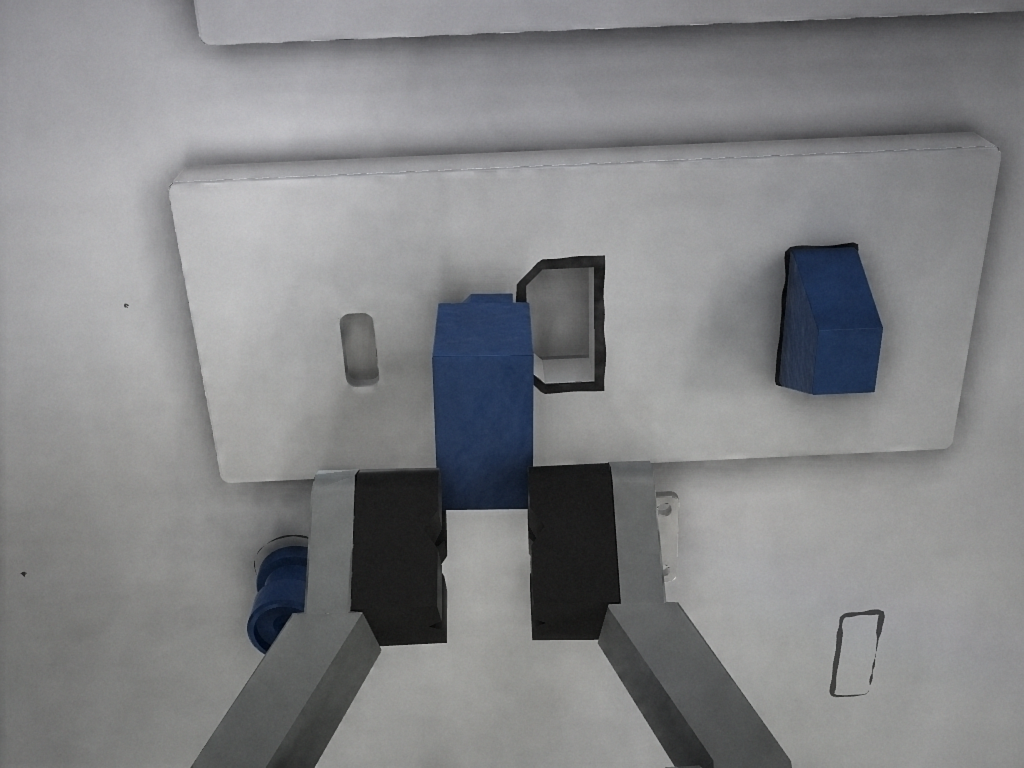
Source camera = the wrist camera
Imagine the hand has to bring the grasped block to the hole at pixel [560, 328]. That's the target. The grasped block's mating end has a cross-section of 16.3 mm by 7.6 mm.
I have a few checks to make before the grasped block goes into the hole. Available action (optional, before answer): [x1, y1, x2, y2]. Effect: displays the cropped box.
[250, 160, 630, 540]
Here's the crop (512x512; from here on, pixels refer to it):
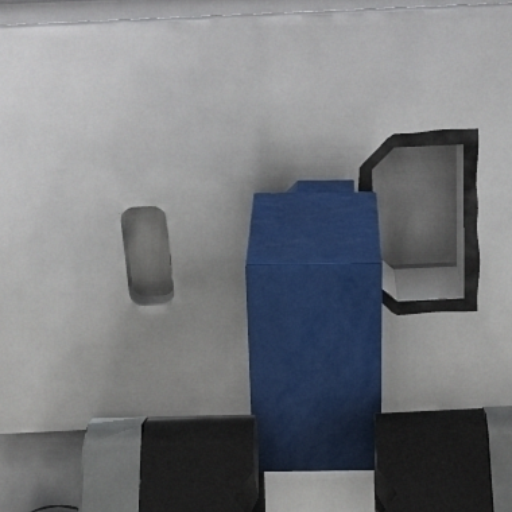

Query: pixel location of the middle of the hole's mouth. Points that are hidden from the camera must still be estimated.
(418, 226)

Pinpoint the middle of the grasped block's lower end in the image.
(317, 254)

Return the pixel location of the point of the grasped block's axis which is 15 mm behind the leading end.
(316, 320)

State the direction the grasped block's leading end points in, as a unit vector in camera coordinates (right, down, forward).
[-0.02, -0.44, 0.90]

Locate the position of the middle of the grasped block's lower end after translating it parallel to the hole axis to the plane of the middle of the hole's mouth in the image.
(316, 224)

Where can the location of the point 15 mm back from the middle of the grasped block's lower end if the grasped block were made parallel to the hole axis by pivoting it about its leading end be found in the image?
(319, 323)

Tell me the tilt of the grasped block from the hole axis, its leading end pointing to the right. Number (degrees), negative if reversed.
0.9

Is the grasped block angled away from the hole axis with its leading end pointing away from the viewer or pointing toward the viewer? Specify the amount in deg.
1.1° away

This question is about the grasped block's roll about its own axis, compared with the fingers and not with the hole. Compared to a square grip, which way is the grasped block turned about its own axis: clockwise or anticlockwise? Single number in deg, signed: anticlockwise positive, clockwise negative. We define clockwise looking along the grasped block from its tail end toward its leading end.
-1.0

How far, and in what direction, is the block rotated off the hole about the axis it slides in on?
1.5 degrees clockwise

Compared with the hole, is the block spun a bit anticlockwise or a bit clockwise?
clockwise

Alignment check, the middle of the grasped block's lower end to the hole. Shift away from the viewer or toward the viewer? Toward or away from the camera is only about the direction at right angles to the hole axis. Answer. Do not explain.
away

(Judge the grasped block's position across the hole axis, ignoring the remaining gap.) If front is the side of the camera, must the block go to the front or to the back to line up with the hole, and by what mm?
To the back, 1.5 mm.
